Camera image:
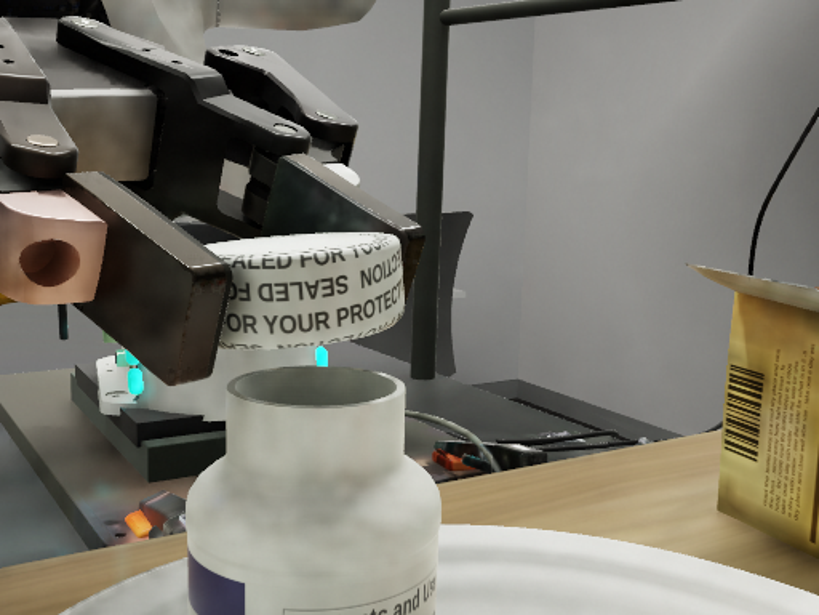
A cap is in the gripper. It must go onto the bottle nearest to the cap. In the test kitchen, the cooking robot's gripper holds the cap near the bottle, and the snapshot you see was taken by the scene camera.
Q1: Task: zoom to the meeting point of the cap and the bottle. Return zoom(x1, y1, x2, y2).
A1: zoom(80, 180, 450, 550)
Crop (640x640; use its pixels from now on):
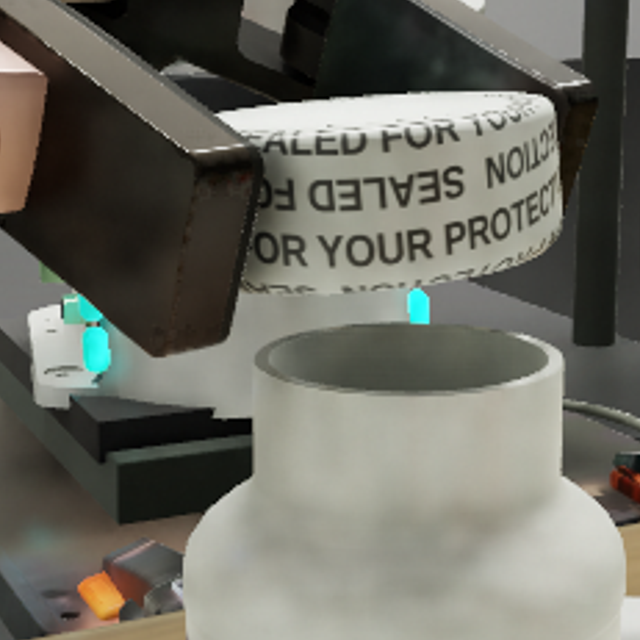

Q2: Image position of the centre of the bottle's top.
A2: (409, 354)

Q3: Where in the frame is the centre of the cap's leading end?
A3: (373, 257)

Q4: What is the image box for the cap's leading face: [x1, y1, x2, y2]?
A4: [179, 224, 560, 299]

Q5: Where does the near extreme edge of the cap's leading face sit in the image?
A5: (370, 295)

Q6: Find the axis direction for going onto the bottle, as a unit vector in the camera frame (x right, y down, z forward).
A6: [-0.03, 0.99, 0.15]

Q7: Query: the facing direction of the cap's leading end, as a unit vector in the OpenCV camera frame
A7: [0.06, 0.98, 0.16]

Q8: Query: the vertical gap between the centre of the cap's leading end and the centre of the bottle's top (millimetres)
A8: 10.1 mm

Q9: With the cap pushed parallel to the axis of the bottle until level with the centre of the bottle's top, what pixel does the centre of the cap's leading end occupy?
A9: (372, 352)

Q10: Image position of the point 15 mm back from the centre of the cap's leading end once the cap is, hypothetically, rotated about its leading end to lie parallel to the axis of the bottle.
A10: (374, 112)

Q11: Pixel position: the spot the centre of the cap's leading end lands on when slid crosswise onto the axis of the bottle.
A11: (410, 259)

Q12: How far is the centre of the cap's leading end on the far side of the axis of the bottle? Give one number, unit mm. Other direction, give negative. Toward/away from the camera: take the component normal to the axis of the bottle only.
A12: 0.9

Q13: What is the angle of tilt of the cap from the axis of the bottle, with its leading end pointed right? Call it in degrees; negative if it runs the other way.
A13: 5.3
